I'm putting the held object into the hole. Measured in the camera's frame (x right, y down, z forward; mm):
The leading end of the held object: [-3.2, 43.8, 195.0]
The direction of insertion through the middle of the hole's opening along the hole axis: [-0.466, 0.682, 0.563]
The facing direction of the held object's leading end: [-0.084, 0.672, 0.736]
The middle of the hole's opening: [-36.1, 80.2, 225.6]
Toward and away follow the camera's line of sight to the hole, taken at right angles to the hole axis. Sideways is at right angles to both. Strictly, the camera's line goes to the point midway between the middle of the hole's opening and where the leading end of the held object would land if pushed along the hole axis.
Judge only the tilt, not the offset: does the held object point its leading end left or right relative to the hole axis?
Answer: Right
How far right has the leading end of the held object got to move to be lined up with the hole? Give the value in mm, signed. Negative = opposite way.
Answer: -6
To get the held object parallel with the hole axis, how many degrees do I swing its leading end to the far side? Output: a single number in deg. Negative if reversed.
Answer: -19
